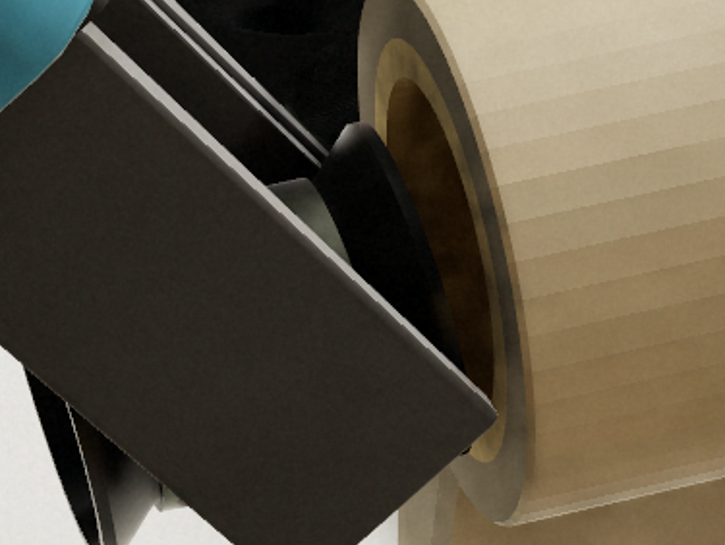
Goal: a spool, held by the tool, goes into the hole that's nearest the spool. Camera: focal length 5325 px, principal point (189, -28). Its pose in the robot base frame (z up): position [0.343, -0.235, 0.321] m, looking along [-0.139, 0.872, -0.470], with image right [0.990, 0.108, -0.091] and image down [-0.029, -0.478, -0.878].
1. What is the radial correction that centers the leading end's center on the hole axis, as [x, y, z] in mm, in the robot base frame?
[-1.2, 3.2, 1.0]
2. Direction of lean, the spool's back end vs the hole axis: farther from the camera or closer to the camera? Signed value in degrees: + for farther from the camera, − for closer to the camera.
3
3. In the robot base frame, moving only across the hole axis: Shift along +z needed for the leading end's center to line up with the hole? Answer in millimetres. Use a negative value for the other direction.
1.0
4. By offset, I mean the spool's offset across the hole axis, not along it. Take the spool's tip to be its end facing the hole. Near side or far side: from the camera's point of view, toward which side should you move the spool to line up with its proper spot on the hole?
Far side
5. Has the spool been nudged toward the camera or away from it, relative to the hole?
Toward it
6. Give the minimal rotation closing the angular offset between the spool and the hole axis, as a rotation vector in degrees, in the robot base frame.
[-2, 5, 0]
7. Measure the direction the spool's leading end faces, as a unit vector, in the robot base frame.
[0.93, 0.36, 0.10]
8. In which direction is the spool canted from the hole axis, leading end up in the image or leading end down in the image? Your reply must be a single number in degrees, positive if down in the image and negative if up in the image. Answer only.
-5
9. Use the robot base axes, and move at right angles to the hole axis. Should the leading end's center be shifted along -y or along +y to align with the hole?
+y
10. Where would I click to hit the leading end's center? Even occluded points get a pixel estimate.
(412, 287)
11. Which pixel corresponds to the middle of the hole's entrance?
(439, 250)
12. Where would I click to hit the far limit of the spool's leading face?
(385, 291)
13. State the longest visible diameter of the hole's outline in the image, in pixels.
354 px
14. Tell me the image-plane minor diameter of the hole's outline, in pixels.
78 px
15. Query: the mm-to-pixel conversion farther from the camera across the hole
2.5
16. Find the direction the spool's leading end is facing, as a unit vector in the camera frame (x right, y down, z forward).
[0.95, -0.29, 0.14]
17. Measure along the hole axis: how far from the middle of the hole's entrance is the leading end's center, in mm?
3.6 mm
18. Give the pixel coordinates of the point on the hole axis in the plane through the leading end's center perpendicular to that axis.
(400, 258)
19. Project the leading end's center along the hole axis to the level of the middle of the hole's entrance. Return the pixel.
(451, 278)
